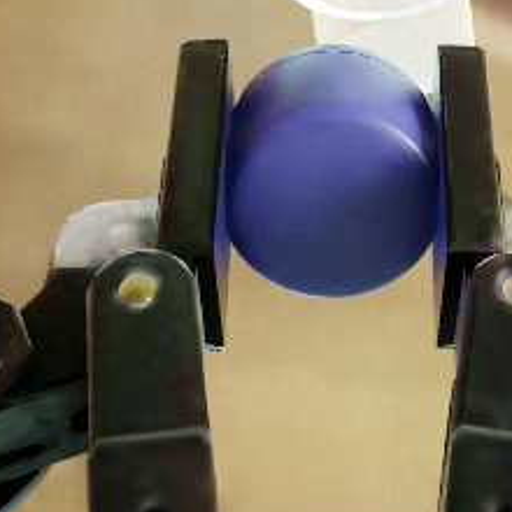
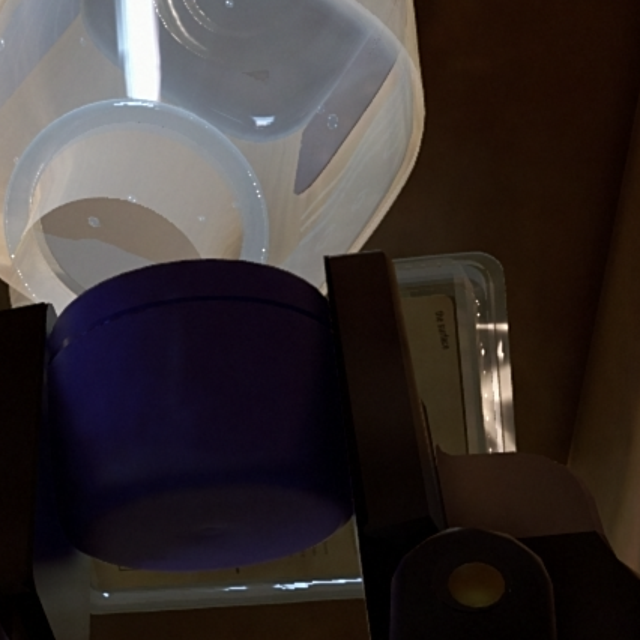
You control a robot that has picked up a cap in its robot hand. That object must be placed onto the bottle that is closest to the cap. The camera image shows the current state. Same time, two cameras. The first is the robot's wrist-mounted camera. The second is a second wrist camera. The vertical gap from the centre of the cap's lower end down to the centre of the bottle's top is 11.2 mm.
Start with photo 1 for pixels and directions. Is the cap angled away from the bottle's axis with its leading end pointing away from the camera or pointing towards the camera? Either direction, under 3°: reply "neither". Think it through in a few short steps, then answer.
If it were straight, the cap would be seen about 63° from end-on
It's seen about 25° from end-on
Its tail end leans 63 - 25 = 38° towards the camera, so its leading end points away from the camera
=> Away
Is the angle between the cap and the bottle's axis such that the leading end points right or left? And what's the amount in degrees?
Right, 2°
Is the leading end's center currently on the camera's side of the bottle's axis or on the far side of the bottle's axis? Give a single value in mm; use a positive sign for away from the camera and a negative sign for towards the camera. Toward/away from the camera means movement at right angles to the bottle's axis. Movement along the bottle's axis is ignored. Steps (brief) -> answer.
Photo 1: leading end at [332, 136], bottle at [399, 62]
Photo 2: leading end at [191, 329], bottle at [108, 295]
Let g be the gap along the axis, d the offset away from photo 1's camera, and s the offset to the right in photo 1
s ≈ -10.8 mm
In photo 1 it looks 9.2 mm out along the axis: 0.86 g + 0.5 d + 0.02 s = 9.2
In photo 2 it looks -0.1 mm out along the axis: 0.46 g - 0.72 d + 0.53 s = -0.1
Solving: g = 11.3 mm, d = -0.6 mm
=> -0.6
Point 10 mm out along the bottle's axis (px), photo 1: [407, 121]
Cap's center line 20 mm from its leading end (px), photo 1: [332, 202]
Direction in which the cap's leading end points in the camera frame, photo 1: [-0.06, -0.40, 0.92]
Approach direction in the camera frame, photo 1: [-0.13, -0.87, 0.48]
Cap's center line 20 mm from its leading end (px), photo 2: [208, 513]
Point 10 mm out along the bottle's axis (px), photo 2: [91, 335]
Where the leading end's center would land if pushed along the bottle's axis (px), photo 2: [204, 283]
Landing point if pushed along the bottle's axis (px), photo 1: [325, 68]
